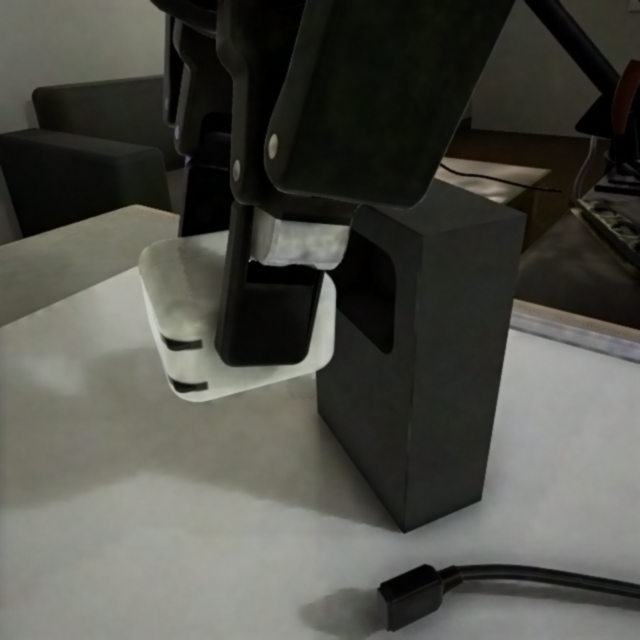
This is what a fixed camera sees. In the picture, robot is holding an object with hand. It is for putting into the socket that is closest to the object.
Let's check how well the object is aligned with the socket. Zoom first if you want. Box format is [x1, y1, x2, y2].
[130, 140, 510, 520]
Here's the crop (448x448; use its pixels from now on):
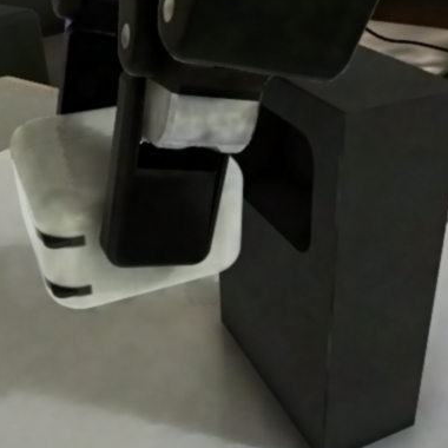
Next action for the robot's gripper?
Roll the object 5° counterclockwise, as seen from its back end. Then push it straight in.
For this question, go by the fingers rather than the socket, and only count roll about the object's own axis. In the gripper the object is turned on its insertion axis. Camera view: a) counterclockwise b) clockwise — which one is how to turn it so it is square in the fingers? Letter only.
a
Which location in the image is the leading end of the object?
(213, 175)
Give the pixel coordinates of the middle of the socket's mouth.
(263, 164)
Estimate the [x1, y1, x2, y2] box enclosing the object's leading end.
[184, 99, 249, 260]
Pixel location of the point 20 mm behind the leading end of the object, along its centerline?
(135, 192)
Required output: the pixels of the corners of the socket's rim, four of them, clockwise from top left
(223, 78), (314, 139), (309, 262), (226, 181)
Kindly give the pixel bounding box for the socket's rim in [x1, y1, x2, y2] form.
[223, 78, 314, 262]
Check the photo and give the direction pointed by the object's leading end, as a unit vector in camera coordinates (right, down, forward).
[0.91, -0.21, 0.34]
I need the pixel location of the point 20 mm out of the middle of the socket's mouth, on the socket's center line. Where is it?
(190, 180)
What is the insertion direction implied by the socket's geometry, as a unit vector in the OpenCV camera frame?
[0.91, -0.23, 0.34]
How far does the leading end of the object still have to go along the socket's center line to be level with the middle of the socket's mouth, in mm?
13.8 mm
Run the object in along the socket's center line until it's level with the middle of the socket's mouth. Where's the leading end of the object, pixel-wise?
(263, 164)
